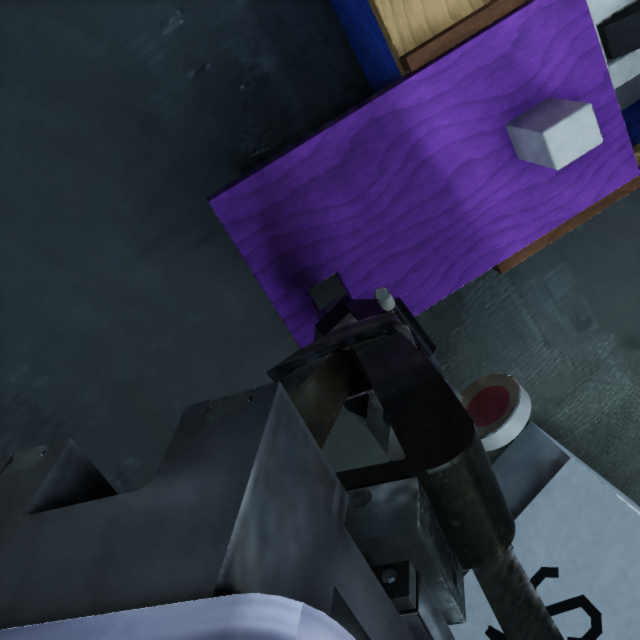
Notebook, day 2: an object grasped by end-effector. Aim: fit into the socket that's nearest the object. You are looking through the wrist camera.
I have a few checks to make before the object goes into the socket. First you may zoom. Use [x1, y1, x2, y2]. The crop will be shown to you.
[240, 260, 380, 400]
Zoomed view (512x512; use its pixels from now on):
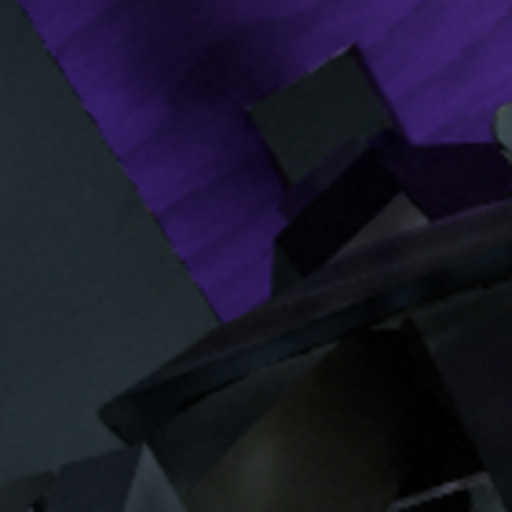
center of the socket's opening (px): (330, 129)
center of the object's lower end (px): (337, 191)
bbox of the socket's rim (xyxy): [246, 44, 412, 212]
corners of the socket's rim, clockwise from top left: (246, 112), (355, 44), (412, 145), (305, 212)
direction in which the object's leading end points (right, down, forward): [-0.27, -0.35, 0.90]
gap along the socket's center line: 1.9 mm
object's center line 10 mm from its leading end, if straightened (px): (368, 229)

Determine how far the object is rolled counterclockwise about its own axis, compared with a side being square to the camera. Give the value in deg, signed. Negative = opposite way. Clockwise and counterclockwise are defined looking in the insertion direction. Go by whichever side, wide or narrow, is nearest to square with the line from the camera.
5

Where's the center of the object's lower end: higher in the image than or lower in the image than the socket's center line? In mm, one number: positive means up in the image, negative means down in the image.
-5.4

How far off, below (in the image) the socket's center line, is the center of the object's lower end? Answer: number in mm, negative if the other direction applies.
5.4

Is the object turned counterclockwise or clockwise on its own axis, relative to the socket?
counterclockwise

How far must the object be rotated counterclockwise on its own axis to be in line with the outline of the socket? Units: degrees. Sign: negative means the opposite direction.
-13
